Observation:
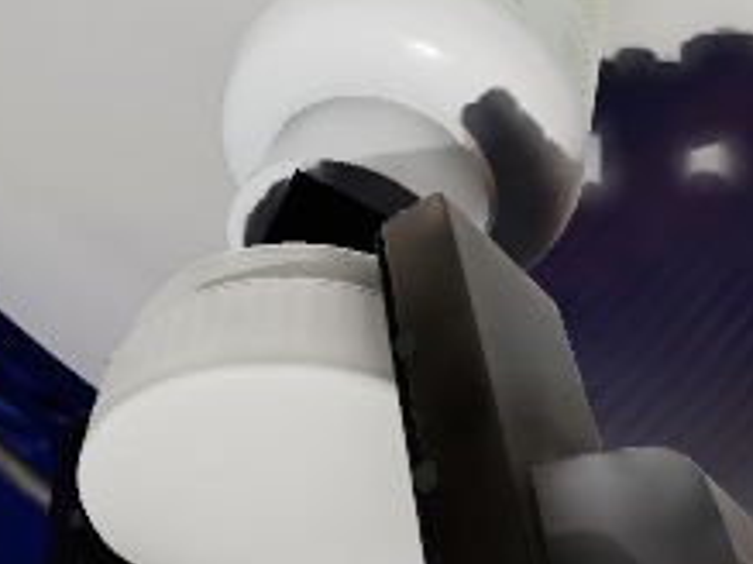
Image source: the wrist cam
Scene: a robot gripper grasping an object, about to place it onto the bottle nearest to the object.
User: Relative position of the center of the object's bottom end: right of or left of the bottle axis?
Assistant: right

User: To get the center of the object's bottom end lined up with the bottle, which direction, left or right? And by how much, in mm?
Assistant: left, 2 mm

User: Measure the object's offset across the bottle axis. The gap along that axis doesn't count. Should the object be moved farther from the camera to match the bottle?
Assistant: Yes

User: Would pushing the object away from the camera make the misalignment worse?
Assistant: No

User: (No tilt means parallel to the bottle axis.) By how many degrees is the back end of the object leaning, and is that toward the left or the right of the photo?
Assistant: 14°, toward the right.

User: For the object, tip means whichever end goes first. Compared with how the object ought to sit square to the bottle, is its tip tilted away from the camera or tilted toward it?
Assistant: Away from the camera

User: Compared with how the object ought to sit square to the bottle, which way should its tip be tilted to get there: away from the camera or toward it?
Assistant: Toward it

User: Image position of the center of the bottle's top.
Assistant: x=343, y=262

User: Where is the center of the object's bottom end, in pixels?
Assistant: x=303, y=383

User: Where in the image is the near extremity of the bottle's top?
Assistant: x=383, y=173

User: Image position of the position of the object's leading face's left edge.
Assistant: x=130, y=337

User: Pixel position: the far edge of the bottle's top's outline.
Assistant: x=310, y=334

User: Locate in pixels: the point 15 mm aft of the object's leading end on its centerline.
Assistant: x=294, y=503

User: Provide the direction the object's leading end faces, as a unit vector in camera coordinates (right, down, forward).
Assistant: [0.03, -0.61, 0.79]

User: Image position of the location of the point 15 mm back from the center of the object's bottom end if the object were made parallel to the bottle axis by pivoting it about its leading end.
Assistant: x=248, y=503

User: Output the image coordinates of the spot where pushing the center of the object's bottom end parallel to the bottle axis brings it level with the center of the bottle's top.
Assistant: x=373, y=229

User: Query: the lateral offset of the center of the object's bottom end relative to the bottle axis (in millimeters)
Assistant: 8 mm
